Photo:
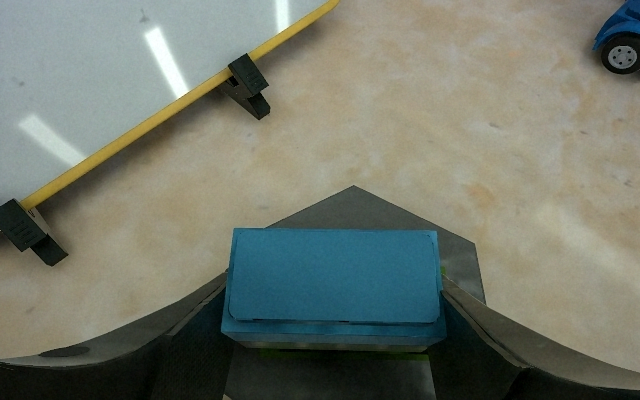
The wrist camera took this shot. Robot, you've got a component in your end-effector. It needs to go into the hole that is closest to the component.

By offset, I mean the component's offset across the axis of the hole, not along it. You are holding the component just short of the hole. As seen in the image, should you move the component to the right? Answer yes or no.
Yes
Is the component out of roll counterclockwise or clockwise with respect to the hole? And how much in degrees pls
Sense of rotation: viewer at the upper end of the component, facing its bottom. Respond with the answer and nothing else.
clockwise, 0.4°
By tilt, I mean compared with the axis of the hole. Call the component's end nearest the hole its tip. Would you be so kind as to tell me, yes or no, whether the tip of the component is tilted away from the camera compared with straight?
Yes
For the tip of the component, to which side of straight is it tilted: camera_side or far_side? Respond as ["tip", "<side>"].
["tip", "far_side"]
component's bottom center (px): [333, 305]
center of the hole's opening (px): [357, 309]
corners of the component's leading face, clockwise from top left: [254, 263], [415, 266], [421, 352], [245, 347]
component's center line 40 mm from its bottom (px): [333, 277]
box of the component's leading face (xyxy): [245, 263, 421, 352]
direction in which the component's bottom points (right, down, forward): [0.03, 0.44, 0.90]
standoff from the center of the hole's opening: 5 mm
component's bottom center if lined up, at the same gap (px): [357, 305]
